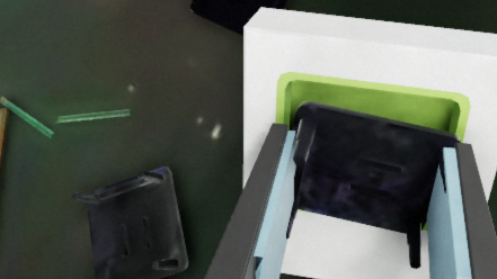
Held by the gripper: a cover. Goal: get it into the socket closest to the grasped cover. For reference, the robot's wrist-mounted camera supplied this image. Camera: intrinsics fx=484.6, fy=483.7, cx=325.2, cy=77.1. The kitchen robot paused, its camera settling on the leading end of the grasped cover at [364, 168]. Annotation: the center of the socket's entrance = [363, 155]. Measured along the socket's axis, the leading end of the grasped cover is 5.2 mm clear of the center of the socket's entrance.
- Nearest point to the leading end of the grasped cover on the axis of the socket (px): [362, 166]
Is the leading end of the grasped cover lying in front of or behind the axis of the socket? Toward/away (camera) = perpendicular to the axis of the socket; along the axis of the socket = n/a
Behind
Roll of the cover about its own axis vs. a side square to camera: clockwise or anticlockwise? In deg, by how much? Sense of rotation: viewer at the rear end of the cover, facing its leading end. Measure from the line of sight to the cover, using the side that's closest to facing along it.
Clockwise, 10°
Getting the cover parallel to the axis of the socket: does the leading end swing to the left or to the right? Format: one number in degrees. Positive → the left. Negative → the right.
-1
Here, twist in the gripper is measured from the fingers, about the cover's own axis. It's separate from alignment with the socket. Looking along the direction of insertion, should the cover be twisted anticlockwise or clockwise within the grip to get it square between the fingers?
anticlockwise
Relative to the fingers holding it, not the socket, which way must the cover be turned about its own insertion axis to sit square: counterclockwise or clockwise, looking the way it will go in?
Counterclockwise
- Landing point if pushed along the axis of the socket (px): [365, 158]
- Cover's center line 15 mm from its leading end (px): [361, 208]
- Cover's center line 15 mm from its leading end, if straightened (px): [361, 202]
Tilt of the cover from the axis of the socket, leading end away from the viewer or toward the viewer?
Toward
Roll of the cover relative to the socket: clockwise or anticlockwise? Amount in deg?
Clockwise, 8°
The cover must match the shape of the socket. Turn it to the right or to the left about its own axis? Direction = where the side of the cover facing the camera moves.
Left
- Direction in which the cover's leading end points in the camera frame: [0.11, -0.54, 0.84]
